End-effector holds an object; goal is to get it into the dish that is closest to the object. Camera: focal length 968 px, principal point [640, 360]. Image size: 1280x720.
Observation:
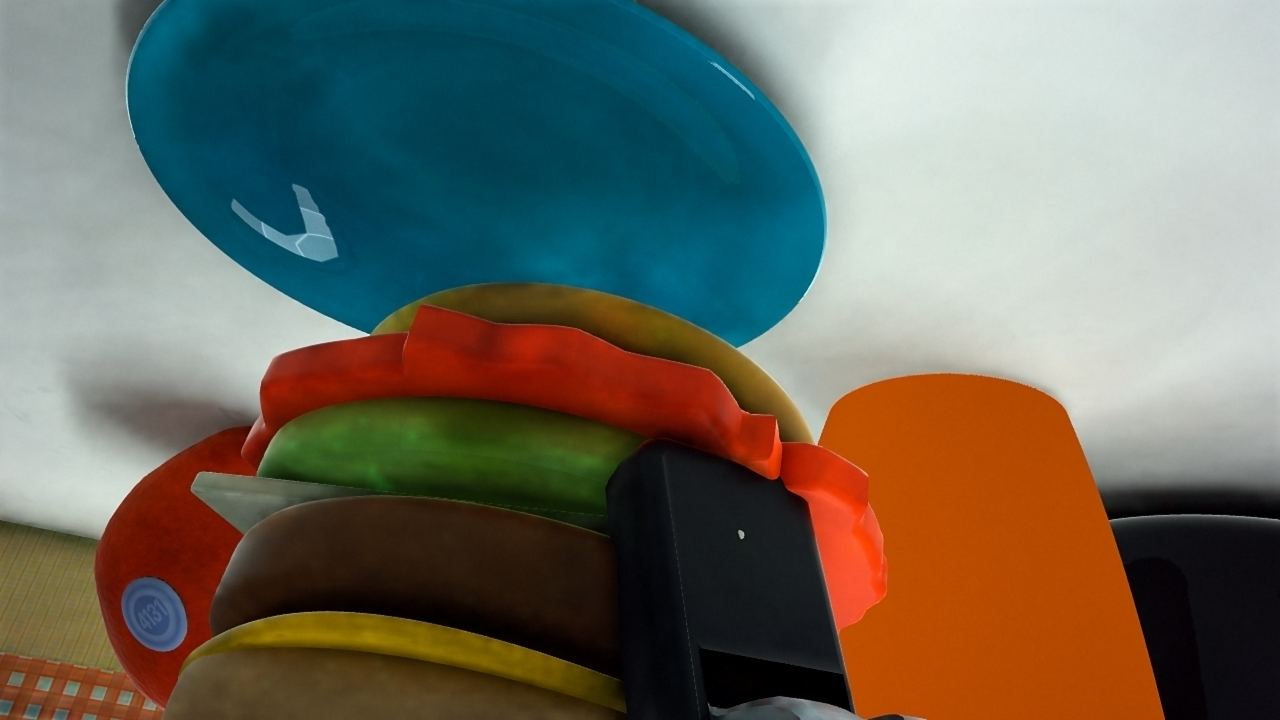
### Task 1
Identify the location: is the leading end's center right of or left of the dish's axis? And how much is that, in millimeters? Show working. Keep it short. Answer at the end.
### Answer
Leading end at [589, 421], dish at [486, 226]
Gap along the axis ≈ 27.5 mm
Pushed straight in, it lands at [617, 250]
Its miss has a component of 133.0 px right
Scale that way ≈ 6.84 px/mm
Offset = 133.0 / 6.84 = 19.4 mm
=> right, 19.4 mm
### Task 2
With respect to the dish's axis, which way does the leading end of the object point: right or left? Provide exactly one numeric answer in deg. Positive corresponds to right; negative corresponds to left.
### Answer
6
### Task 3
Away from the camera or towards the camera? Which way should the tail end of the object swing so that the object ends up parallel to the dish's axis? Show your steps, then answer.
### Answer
If it were straight, the object would be seen about 68° from end-on
It's seen about 59° from end-on
Its tail end leans 68 - 59 = 9° towards the camera, so its leading end points away from the camera
=> away
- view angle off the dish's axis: 58°
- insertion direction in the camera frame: [0.13, -0.89, 0.44]
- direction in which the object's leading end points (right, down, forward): [0.19, -0.79, 0.58]
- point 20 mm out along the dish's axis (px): [457, 347]
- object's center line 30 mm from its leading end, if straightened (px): [552, 647]
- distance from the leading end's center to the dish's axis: 19.5 mm
